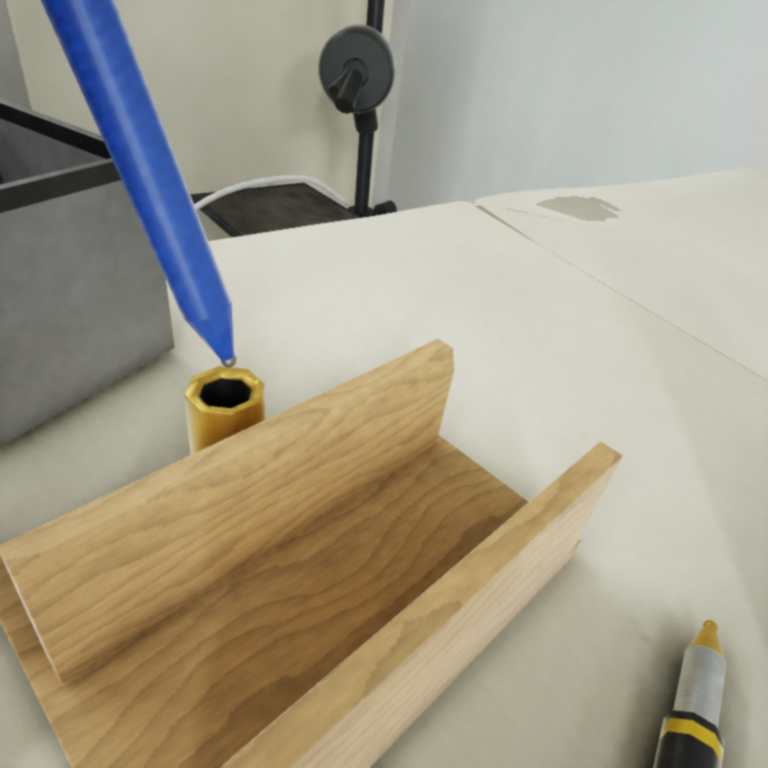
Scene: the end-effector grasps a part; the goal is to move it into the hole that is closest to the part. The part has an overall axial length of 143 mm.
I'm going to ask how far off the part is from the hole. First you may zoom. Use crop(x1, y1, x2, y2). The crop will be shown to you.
crop(160, 260, 350, 450)
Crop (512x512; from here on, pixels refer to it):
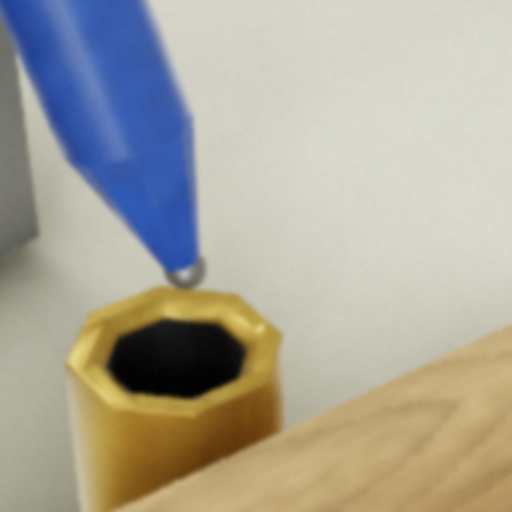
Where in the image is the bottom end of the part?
x=192, y=286
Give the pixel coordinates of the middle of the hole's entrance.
x=176, y=346
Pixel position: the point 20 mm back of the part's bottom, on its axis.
x=104, y=77
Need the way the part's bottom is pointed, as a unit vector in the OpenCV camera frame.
[0.20, 0.81, 0.55]
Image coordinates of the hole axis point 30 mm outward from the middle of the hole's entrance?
x=157, y=31
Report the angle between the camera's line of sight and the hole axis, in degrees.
51°
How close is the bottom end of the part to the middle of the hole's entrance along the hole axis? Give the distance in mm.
3.9 mm
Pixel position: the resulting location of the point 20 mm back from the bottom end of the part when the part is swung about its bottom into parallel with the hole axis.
x=181, y=81
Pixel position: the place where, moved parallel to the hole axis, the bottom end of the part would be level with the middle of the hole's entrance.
x=194, y=322
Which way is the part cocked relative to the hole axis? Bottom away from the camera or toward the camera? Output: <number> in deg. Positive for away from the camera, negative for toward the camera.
-8
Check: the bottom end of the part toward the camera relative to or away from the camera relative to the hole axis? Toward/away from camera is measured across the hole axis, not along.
away
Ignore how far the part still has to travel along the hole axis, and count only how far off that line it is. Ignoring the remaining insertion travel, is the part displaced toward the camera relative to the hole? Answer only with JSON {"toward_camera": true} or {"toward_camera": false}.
{"toward_camera": false}
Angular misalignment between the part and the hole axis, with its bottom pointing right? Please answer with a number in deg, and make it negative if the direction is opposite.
17
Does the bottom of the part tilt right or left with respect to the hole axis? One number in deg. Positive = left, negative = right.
-17
